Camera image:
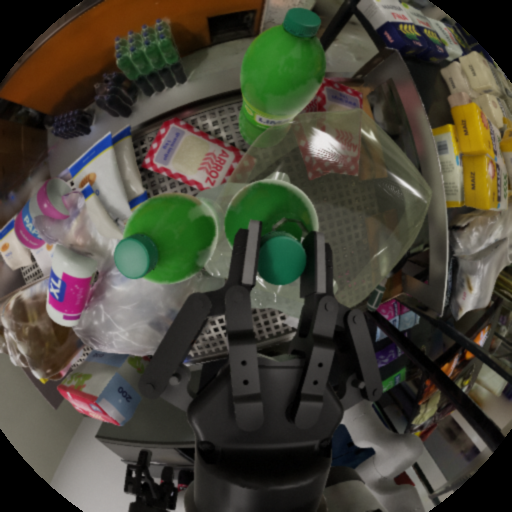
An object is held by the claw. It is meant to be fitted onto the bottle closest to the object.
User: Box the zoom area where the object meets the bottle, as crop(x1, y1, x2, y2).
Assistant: crop(230, 200, 340, 310)
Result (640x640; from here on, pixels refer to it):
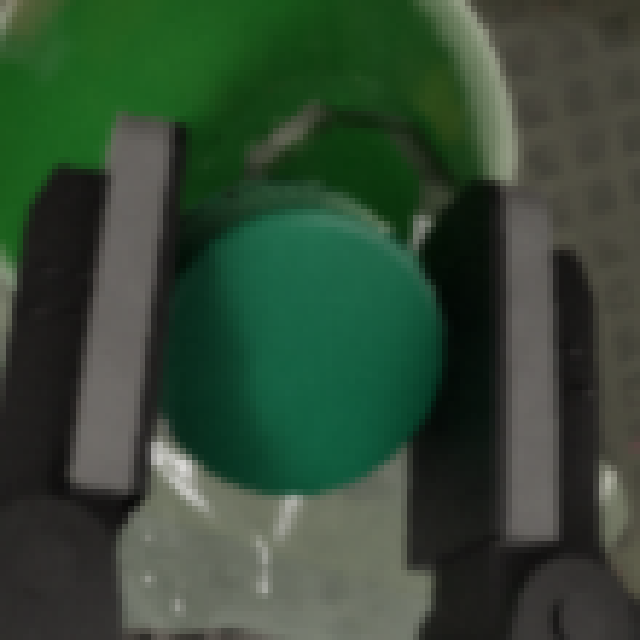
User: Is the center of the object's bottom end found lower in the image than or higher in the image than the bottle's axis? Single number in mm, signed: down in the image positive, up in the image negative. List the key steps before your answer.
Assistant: Leading end at (275, 317), bottle at (359, 221)
Gap along the axis ≈ 4.9 mm
Pushed straight on, it lands at (267, 307)
Its miss has a component of 85.8 px down in the image
Scale that way ≈ 8.57 px/mm
Offset = 85.8 / 8.57 = 10.0 mm
Answer: 10.0
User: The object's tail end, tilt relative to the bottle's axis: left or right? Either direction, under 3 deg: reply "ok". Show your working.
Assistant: Leading end at (275, 317)
10 mm back along its center line: (291, 342)
If it were straight, that would be at (292, 339)
The difference has a component of 1.4 px left
At about 9.48 px/mm, that's 1.4 / 9.48 = 0.1 mm
Its tail end leans asin(0.1 / 10) = 1° that way, so its leading end points right
Answer: ok
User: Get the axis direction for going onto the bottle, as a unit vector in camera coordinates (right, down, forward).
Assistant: [-0.09, -0.23, 0.97]
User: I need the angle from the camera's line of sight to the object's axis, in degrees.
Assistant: 18
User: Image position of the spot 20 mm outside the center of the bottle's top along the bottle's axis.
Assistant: (409, 251)
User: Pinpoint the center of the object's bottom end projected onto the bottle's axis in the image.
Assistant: (370, 227)
